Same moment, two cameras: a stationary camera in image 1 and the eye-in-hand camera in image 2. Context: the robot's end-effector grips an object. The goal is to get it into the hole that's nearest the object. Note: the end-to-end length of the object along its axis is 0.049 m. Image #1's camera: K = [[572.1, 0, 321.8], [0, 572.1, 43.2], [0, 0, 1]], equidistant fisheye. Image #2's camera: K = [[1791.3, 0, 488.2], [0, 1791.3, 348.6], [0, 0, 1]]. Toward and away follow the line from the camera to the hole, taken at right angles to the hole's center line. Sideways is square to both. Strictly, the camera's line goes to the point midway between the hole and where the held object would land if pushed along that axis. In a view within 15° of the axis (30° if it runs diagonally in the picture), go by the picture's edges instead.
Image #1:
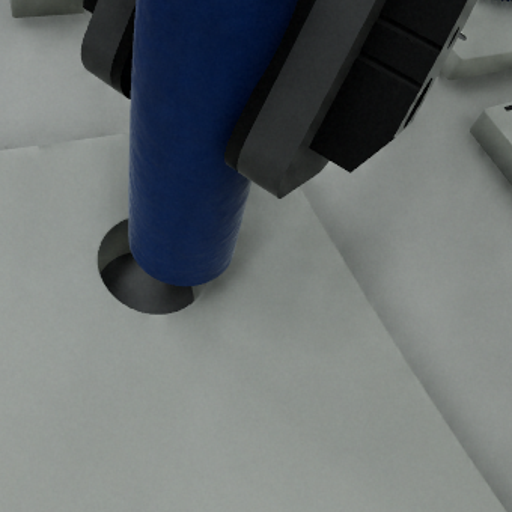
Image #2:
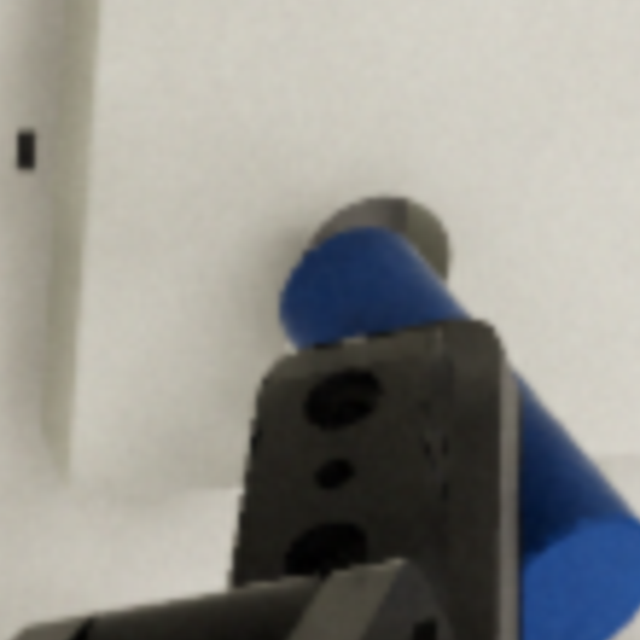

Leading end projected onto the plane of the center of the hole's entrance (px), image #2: [337, 276]
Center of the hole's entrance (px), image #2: [376, 271]
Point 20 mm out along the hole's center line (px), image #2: [450, 360]
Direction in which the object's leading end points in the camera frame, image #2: [-0.45, -0.54, 0.72]
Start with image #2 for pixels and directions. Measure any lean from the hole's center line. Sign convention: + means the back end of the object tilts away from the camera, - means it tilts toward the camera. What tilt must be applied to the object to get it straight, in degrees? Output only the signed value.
-6.7
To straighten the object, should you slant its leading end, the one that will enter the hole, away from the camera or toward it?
away
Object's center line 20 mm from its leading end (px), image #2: [433, 402]
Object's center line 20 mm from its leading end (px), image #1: [192, 154]
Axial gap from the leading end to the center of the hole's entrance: 4 mm
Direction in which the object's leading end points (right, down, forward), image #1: [-0.24, 0.79, 0.56]
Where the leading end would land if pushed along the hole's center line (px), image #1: [177, 253]
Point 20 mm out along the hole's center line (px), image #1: [173, 190]
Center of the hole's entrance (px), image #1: [153, 262]
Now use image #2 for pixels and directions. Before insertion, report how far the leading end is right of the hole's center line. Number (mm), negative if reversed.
-3
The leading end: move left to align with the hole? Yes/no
No
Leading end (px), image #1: [181, 242]
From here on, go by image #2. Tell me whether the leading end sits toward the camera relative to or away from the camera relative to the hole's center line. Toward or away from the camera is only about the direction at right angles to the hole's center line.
Toward
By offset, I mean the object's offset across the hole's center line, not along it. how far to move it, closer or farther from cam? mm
farther, 2 mm
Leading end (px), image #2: [350, 292]
